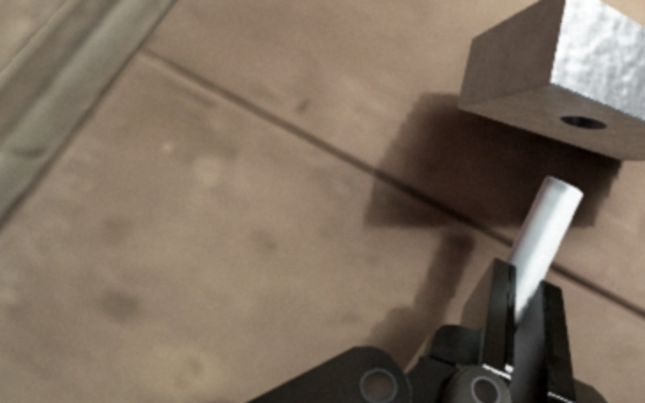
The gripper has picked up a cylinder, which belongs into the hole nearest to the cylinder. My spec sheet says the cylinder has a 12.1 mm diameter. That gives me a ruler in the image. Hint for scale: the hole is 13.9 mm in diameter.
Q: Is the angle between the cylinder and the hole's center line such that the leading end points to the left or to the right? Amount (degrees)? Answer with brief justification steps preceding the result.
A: Leading end at (564, 184)
30 mm back along its center line: (520, 277)
If it were straight, that would be at (545, 285)
The difference has a component of 26.2 px to the left
At about 3.44 px/mm, that's 26.2 / 3.44 = 7.6 mm
Its rear end leans asin(7.6 / 30) = 15° that way, so its leading end points to the right
So: right, 15°
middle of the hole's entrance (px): (583, 122)
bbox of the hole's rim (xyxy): [560, 116, 607, 129]
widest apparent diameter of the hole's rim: 48 px
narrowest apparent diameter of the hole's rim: 11 px
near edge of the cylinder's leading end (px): (565, 182)
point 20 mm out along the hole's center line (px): (571, 189)
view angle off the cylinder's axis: 85°
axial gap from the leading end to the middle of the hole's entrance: 18.5 mm
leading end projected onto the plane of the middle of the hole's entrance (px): (575, 124)
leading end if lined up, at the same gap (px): (572, 184)
